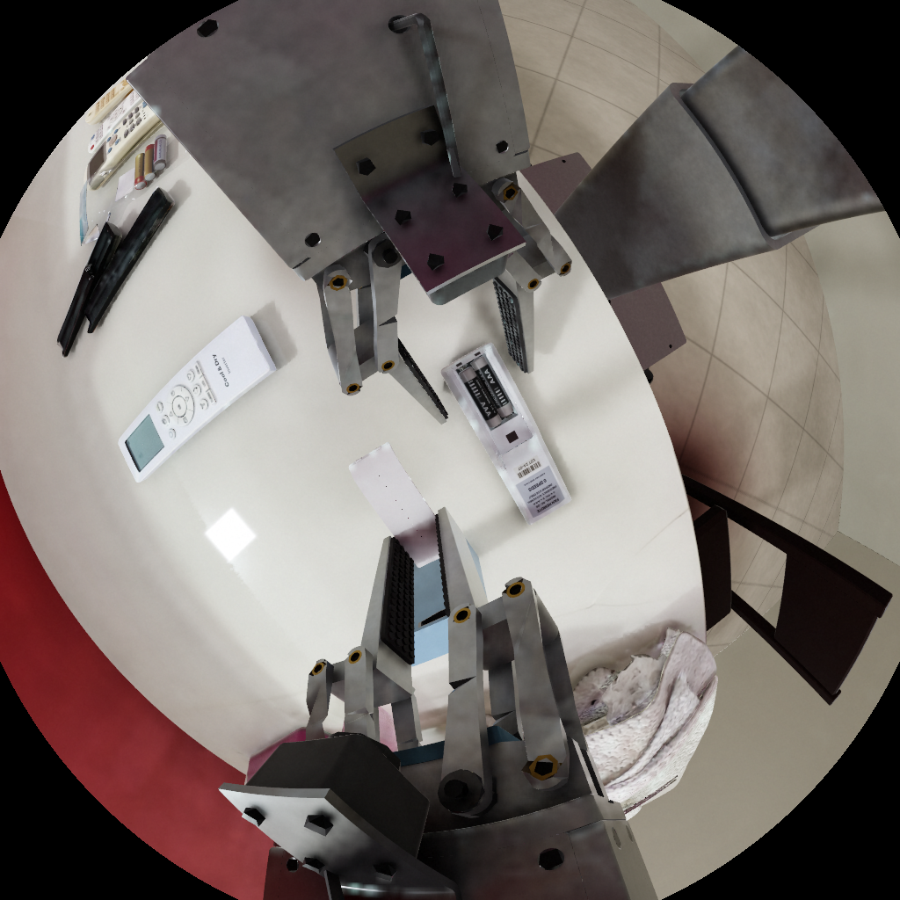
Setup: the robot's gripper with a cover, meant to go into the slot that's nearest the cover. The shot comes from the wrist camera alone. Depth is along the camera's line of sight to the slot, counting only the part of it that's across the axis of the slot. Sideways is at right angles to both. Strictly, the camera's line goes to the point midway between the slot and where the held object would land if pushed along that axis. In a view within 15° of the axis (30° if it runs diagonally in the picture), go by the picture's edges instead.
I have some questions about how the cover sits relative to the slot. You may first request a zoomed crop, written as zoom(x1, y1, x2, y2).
zoom(310, 400, 560, 650)
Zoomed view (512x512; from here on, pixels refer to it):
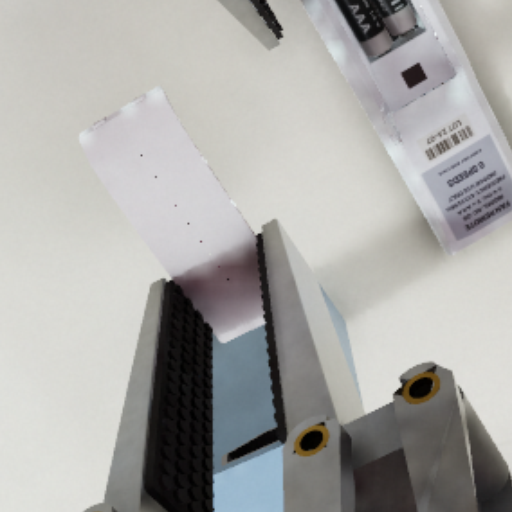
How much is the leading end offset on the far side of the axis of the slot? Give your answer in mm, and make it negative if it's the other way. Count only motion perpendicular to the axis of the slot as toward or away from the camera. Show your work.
Leading end at [261, 322], slot at [268, 437]
Gap along the axis ≈ 30.1 mm
Pushed straight in, it lands at [316, 395]
Its miss has a component of 4.9 px further from the camera
Scale that way ≈ 1.91 px/mm
Offset = 4.9 / 1.91 = 2.6 mm
Answer: 2.6
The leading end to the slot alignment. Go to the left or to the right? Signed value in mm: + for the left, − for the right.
18.9
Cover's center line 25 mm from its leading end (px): [212, 253]
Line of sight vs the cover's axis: 62°
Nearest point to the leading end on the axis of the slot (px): [209, 367]
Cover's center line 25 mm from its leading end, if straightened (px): [211, 254]
